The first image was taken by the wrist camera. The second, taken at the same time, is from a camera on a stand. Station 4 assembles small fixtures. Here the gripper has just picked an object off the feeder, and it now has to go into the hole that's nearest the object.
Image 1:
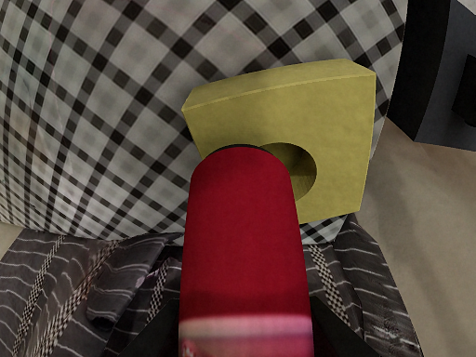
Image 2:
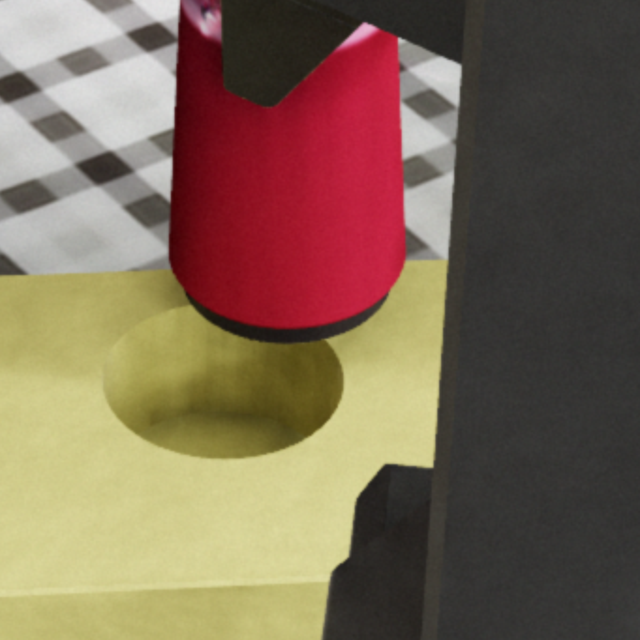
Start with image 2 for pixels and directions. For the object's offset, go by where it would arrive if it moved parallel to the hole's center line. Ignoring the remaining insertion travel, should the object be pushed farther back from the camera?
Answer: No.
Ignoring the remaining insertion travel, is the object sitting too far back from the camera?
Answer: Yes.
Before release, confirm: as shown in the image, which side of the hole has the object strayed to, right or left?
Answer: Right
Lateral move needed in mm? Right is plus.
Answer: -13.0 mm
